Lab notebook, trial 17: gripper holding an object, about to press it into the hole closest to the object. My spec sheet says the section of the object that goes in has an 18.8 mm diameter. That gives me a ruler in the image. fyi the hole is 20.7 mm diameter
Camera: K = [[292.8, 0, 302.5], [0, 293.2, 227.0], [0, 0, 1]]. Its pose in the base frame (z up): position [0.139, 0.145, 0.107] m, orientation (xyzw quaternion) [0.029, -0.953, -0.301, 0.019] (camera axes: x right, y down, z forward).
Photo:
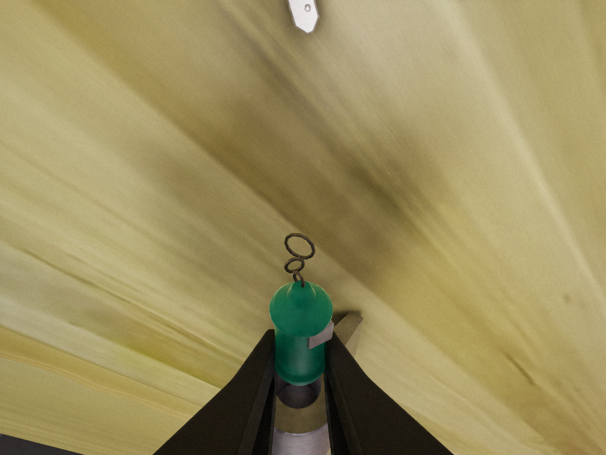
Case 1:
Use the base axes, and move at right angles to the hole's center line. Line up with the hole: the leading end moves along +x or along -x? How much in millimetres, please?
0.2 mm +x

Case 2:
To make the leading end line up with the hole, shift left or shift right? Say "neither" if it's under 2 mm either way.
neither

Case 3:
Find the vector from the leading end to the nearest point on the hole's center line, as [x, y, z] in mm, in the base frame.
[0.2, 0.0, -8.9]

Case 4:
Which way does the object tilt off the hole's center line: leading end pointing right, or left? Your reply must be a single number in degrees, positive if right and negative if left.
0

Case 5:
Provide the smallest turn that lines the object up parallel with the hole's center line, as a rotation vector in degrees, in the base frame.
[6, 0, 0]

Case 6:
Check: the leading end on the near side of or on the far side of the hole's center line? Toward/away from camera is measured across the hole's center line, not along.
Near side

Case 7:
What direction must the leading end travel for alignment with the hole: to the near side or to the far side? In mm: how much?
8.9 mm to the far side

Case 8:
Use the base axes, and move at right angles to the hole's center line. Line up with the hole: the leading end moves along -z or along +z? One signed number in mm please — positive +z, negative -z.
-8.9

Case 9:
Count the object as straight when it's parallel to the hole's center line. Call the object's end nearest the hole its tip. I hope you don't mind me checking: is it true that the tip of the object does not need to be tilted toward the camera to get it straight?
No
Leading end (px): (299, 357)
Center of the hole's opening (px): (297, 383)
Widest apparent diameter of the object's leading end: 54 px
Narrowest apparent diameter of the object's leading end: 53 px
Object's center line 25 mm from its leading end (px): (300, 317)
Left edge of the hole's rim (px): (274, 382)
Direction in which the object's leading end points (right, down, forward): [-0.02, 0.76, 0.65]
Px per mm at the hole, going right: 2.2
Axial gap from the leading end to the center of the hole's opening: 35.2 mm
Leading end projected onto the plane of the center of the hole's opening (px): (298, 404)
